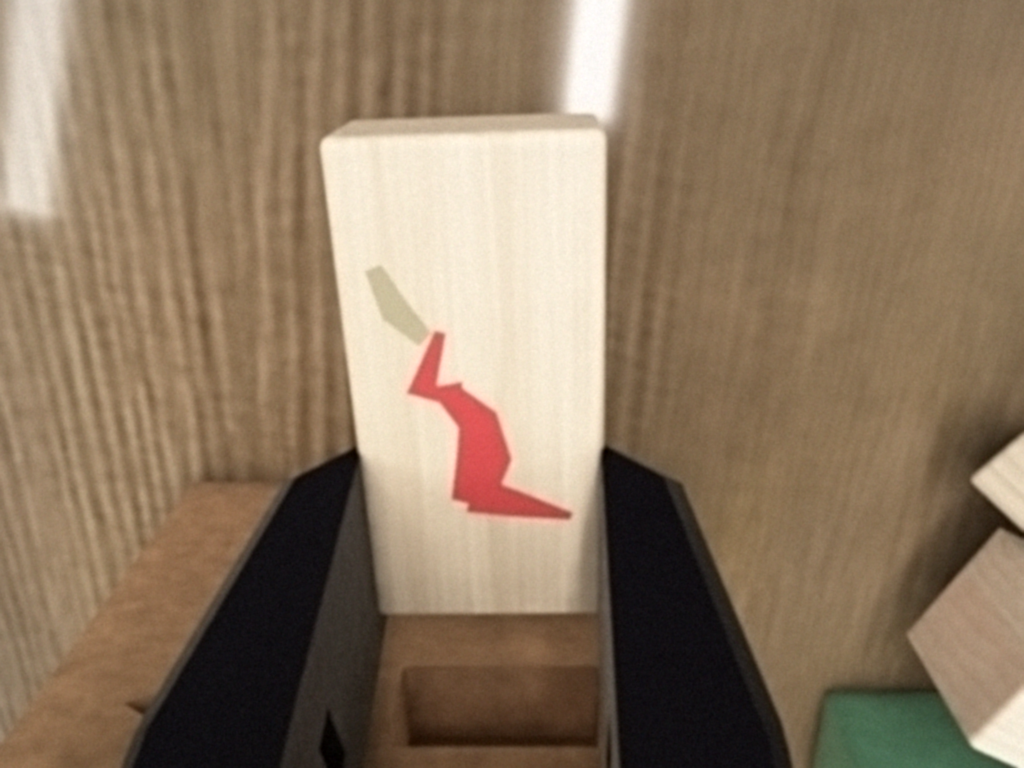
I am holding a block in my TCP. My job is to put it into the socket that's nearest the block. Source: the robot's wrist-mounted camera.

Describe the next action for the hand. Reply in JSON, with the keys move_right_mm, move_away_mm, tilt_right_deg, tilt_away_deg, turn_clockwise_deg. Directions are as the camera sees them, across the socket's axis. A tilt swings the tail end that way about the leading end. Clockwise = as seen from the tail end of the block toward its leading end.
{"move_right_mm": 0.2, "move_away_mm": -1.9, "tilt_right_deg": 1, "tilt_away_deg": 1, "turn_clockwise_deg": 0}
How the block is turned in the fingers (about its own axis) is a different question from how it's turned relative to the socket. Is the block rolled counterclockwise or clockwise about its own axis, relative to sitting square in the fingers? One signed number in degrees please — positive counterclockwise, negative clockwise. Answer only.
1
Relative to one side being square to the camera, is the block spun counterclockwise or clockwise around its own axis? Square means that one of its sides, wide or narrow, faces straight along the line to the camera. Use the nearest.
Clockwise
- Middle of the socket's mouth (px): (499, 703)
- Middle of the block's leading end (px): (492, 581)
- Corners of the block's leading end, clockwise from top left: (395, 551), (595, 549), (602, 616), (377, 618)
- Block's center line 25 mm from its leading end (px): (482, 409)
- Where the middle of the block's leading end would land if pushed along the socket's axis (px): (497, 693)
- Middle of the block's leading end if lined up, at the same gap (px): (494, 590)
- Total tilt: 1°
